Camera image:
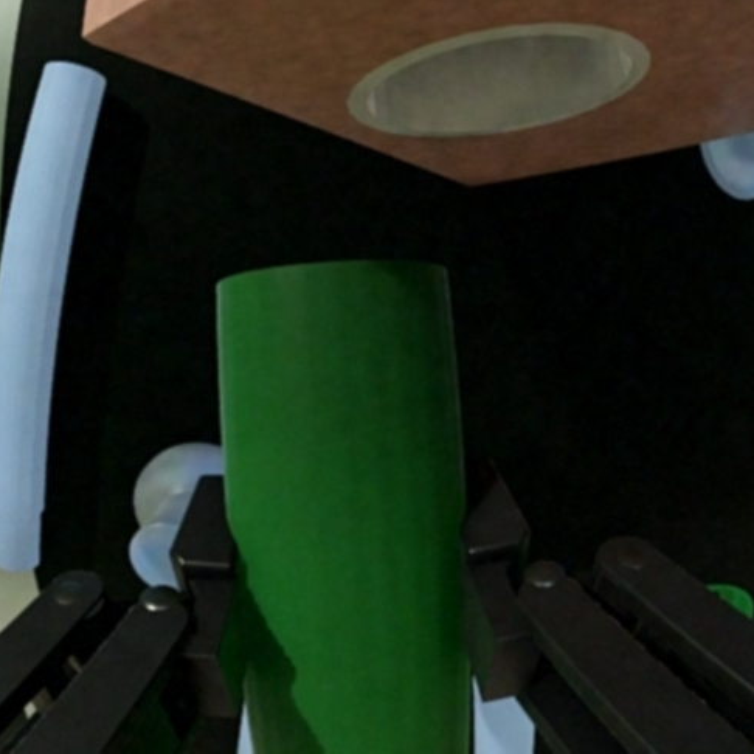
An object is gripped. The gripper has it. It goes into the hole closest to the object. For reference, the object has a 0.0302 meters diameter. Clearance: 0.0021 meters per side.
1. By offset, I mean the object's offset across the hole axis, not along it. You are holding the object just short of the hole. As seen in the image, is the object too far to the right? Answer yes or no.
No
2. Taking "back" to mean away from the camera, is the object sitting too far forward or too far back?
too far back
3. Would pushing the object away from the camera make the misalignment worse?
Yes
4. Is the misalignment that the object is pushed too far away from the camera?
Yes
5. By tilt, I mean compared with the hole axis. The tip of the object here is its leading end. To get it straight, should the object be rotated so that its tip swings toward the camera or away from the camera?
Toward the camera
